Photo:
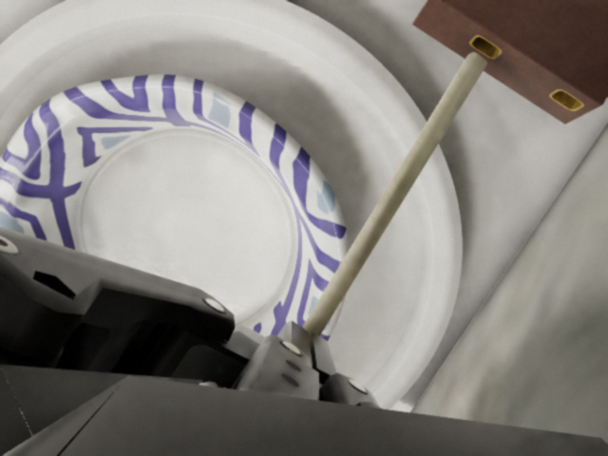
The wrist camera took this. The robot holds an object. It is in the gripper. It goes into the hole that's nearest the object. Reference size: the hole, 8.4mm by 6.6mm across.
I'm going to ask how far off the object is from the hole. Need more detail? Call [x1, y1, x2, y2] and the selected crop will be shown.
[440, 10, 550, 120]
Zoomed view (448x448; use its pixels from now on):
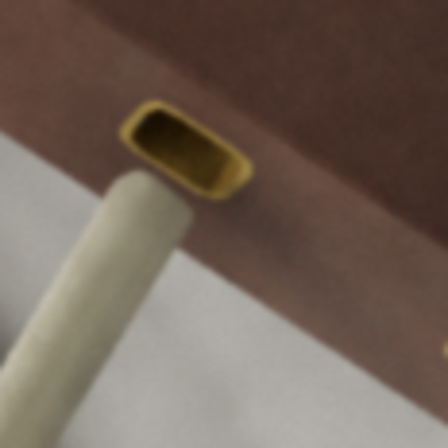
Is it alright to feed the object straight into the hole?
No. Turn the object 10° counterclockwise, as seen from its back end. Then guide it straight in.
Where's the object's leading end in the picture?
(156, 196)
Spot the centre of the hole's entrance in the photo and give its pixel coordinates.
(185, 151)
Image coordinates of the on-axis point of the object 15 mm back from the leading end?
(59, 355)
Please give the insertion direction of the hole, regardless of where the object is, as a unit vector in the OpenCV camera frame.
[0.52, -0.84, 0.15]
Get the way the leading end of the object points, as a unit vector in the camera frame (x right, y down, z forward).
[0.53, -0.83, 0.15]
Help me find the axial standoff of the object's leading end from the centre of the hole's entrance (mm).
4.5 mm
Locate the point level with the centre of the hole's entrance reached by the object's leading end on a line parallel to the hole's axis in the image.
(184, 149)
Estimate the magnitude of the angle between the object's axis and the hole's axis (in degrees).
0°
